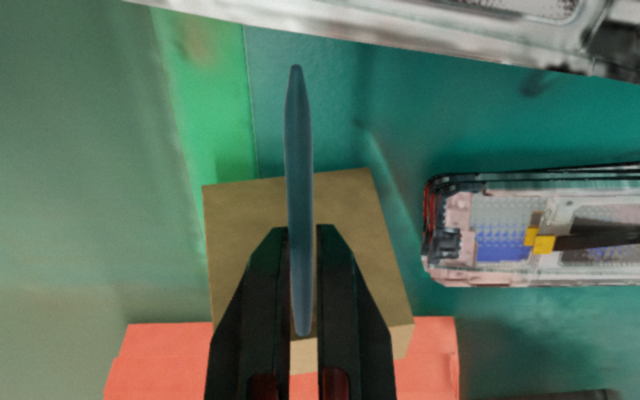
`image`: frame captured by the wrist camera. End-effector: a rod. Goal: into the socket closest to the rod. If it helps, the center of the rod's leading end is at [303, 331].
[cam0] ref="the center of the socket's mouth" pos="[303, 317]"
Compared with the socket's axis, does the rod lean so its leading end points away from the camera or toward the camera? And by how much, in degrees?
1 deg toward
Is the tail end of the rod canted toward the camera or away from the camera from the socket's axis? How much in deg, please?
1 deg away
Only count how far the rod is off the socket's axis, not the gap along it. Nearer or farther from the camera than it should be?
nearer
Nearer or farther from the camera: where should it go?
farther
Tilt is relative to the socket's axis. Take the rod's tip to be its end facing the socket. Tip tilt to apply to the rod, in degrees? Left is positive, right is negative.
+2°
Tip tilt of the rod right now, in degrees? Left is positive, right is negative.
-2°
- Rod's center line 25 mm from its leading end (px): [302, 292]
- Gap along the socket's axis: 2.7 mm
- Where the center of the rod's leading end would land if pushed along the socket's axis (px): [302, 334]
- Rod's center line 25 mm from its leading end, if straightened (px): [304, 294]
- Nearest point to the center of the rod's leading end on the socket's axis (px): [303, 314]
